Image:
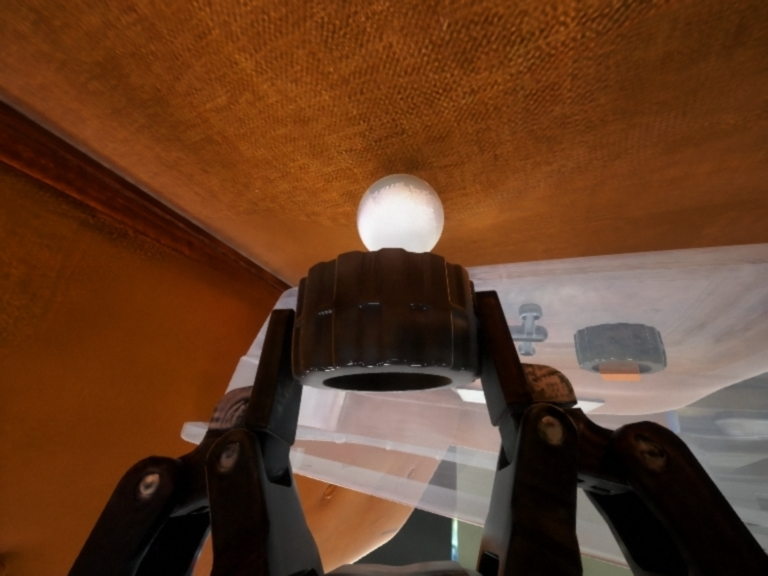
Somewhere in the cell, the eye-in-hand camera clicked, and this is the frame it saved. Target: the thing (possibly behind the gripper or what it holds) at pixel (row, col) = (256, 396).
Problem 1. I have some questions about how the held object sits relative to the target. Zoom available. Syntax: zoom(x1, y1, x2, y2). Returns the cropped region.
zoom(240, 150, 500, 410)
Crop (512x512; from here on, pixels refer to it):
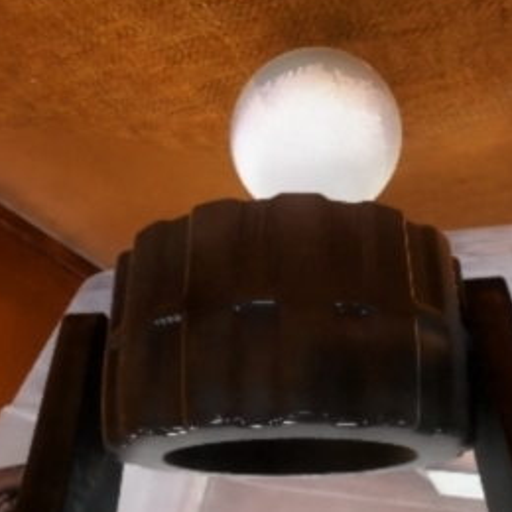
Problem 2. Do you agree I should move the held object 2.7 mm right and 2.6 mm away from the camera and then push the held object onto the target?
No. Swing the held object's back end 6° left, pivoting on its leading end. Then make that move, and guide it straight on.
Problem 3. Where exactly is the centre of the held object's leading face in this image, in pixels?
(287, 281)
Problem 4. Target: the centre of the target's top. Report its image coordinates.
(308, 208)
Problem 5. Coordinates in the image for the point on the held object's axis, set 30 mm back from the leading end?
(290, 449)
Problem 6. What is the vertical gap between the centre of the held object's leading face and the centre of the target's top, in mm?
17.8 mm
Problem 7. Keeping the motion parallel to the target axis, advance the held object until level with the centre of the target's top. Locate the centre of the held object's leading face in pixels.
(295, 200)
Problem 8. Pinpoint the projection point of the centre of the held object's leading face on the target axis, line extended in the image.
(301, 288)
